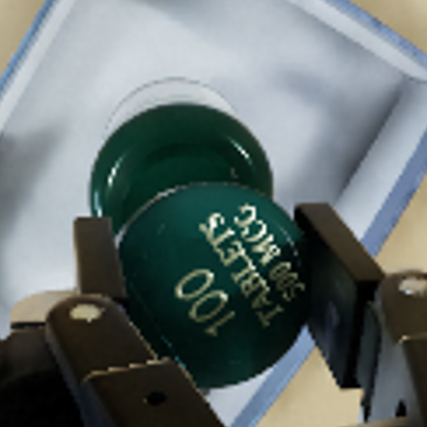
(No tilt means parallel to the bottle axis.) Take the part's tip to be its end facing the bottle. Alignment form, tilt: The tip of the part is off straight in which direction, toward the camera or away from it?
The tip is off straight by 12° away from the camera.

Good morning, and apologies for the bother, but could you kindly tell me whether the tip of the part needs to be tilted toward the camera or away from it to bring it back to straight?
Toward

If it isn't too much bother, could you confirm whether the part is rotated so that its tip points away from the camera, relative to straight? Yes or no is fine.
Yes

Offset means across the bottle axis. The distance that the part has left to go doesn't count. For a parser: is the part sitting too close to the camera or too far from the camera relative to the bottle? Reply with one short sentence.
It is too far from the camera.

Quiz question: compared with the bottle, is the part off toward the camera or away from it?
Away from it

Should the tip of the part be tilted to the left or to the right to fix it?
The tip should be tilted to the right.
